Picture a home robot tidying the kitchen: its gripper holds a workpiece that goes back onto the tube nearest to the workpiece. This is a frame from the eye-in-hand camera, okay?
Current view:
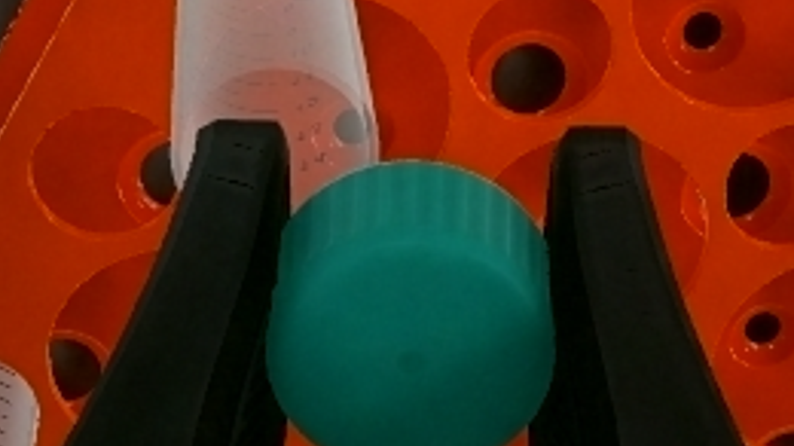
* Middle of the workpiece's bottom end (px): [411, 288]
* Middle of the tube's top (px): [275, 154]
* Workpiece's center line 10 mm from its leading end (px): [410, 358]
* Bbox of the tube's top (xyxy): [172, 60, 378, 244]
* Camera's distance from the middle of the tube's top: 16.2 cm
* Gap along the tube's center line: 18 mm
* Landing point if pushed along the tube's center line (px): [391, 179]
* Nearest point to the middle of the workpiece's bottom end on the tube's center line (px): [283, 262]
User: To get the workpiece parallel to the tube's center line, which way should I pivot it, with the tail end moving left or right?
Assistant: Right
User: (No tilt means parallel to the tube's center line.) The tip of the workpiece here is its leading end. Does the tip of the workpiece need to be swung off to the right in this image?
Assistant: No.
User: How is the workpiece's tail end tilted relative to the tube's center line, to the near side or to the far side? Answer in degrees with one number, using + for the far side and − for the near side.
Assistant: -2
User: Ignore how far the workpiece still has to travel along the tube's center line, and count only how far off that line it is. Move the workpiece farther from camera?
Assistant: No
